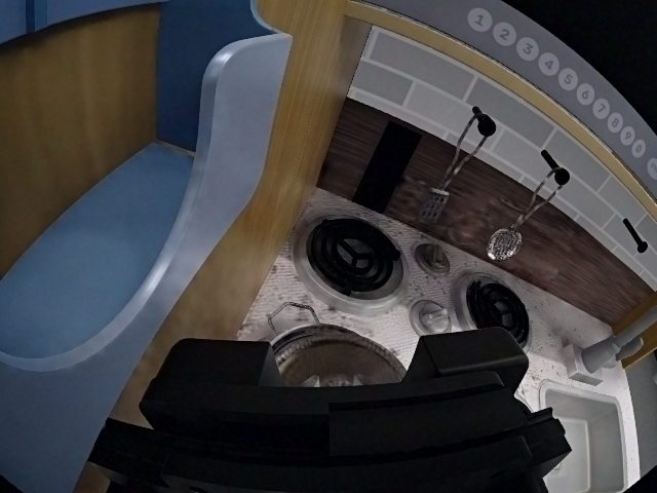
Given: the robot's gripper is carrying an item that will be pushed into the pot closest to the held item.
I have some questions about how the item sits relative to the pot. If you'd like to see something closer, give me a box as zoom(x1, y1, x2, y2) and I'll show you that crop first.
zoom(170, 213, 450, 493)
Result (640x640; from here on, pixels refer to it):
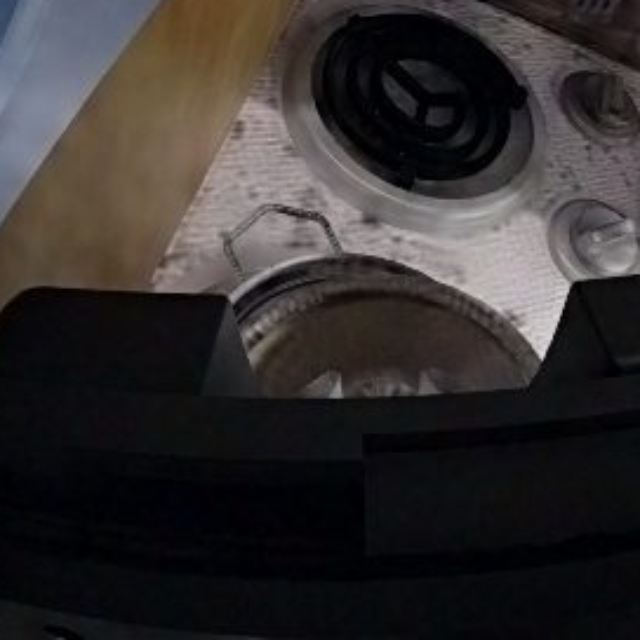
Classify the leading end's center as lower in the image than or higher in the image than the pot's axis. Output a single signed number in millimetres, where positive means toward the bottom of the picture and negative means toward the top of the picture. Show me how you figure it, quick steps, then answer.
Leading end at [380, 433], pot at [363, 405]
Gap along the axis ≈ 21.0 mm
Pushed straight in, it lands at [357, 448]
Its miss has a component of 44.0 px toward the bottom of the picture
Scale that way ≈ 3.3 px/mm
Offset = 44.0 / 3.3 = 13.3 mm
Final answer: 13.3
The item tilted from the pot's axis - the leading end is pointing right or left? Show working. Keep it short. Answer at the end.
Leading end at [380, 433]
10 mm back along its center line: [381, 423]
If it were straight, that would be at [393, 425]
The difference has a component of 11.3 px left
At about 3.99 px/mm, that's 11.3 / 3.99 = 2.8 mm
Its rear end leans asin(2.8 / 10) = 16° that way, so its leading end points right
Final answer: Right
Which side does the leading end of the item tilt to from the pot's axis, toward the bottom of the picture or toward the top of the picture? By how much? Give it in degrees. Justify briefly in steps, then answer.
Leading end at [380, 433]
10 mm back along its center line: [381, 423]
If it were straight, that would be at [393, 425]
The difference has a component of 1.3 px toward the top of the picture
At about 3.89 px/mm, that's 1.3 / 3.89 = 0.3 mm
Its rear end leans asin(0.3 / 10) = 2° that way, so its leading end points toward the bottom of the picture
Final answer: 2° down
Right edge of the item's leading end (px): [563, 422]
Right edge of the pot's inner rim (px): [515, 411]
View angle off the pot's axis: 22°
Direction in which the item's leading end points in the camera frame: [0.00, 0.70, 0.71]
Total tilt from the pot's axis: 17°
